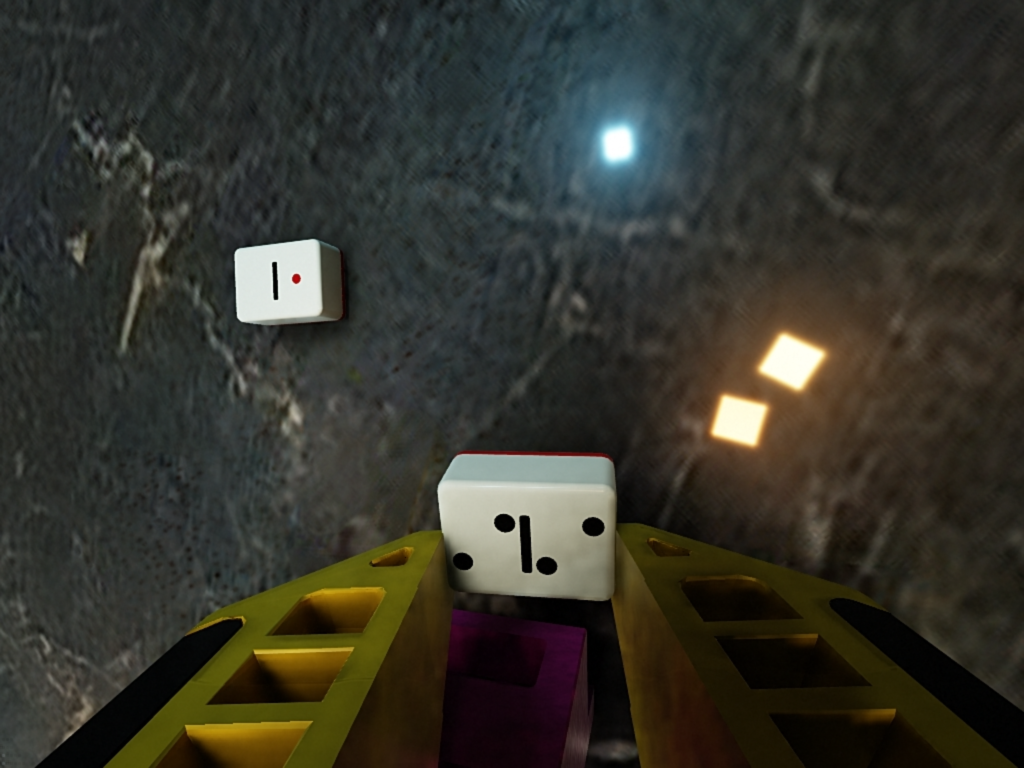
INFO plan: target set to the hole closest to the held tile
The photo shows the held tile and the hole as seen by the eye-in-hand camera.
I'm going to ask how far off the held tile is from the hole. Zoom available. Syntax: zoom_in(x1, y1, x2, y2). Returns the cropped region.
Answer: zoom_in(270, 288, 750, 768)
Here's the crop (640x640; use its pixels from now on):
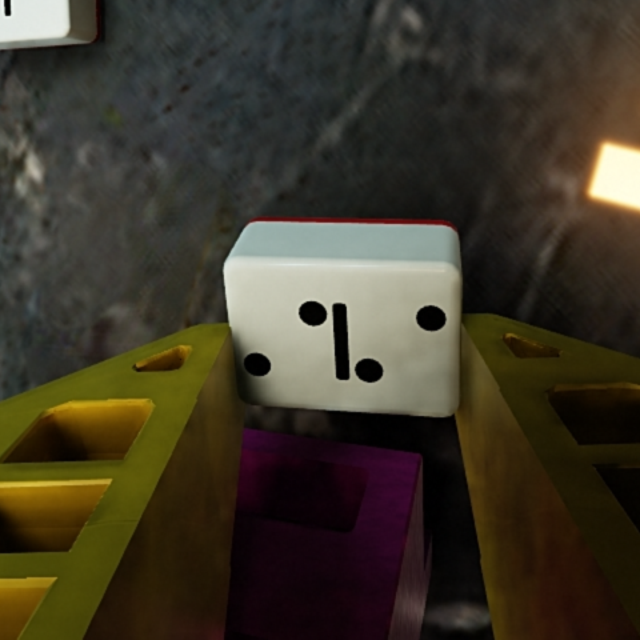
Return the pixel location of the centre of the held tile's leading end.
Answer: (350, 381)
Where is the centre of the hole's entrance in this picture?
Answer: (274, 484)
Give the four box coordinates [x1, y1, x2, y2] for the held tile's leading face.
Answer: [236, 346, 459, 423]
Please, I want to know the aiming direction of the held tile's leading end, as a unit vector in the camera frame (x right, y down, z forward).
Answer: [0.05, 0.95, 0.30]
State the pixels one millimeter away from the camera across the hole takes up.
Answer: 4.4
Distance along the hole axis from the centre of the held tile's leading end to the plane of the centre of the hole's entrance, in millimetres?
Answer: 27 mm
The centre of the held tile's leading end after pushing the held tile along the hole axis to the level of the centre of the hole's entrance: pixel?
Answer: (357, 549)
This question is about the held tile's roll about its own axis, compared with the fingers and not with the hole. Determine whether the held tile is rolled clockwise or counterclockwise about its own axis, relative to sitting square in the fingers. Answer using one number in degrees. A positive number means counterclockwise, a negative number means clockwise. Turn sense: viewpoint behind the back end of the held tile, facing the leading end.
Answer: -8
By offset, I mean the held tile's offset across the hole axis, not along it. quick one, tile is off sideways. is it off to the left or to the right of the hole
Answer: to the right
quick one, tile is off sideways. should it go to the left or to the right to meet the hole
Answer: to the left
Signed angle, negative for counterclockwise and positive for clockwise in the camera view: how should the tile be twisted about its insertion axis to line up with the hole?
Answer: 6°
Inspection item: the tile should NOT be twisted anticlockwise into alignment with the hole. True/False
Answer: True
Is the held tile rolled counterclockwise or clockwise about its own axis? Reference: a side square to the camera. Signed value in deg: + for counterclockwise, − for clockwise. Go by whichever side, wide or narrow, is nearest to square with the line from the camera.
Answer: -8
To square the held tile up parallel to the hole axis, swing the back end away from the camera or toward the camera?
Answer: away
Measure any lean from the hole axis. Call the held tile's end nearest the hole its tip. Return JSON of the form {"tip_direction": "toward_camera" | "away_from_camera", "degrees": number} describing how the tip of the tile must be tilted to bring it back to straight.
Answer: {"tip_direction": "toward_camera", "degrees": 5}
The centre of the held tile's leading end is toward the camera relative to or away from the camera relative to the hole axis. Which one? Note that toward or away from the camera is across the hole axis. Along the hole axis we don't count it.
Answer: toward
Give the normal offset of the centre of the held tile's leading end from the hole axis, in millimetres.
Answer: 19 mm
